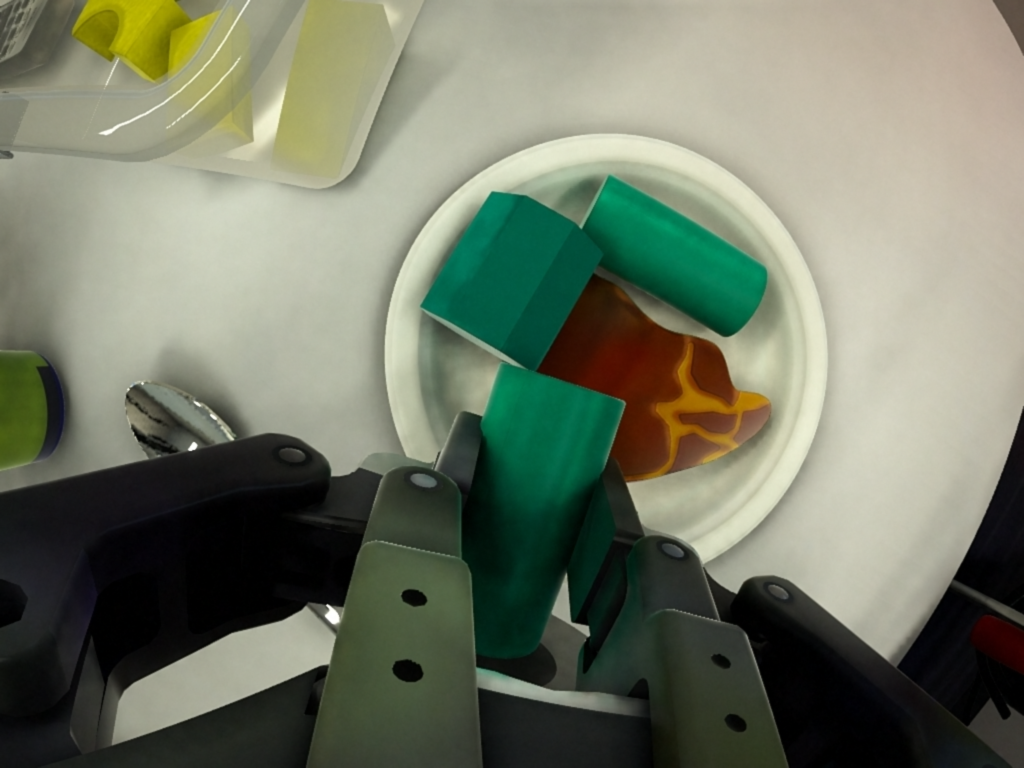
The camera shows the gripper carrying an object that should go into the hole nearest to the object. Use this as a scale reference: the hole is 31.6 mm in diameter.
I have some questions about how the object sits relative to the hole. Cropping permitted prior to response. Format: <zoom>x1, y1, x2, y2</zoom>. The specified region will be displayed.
<zoom>200, 268, 700, 768</zoom>
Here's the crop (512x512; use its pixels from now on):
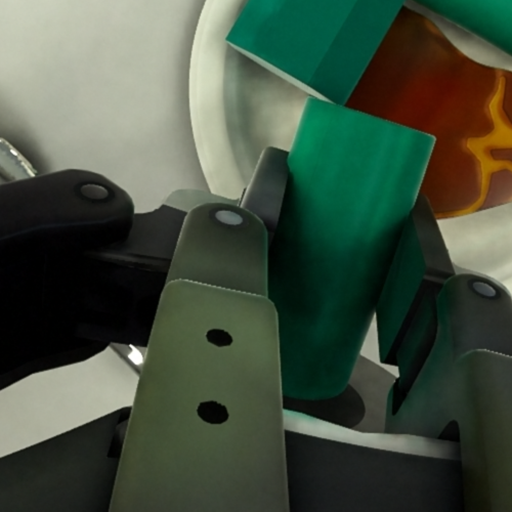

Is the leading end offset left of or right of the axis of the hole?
left

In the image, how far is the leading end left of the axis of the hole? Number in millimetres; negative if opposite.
+4.6
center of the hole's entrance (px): (299, 390)
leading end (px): (287, 365)
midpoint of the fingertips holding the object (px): (334, 212)
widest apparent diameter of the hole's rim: 138 px
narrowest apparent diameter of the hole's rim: 66 px
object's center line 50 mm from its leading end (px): (358, 159)
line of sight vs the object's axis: 62°
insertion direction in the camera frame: [-0.31, 0.95, 0.03]
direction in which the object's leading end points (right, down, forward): [-0.31, 0.95, 0.03]
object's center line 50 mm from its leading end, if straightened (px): (359, 159)
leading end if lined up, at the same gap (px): (306, 374)
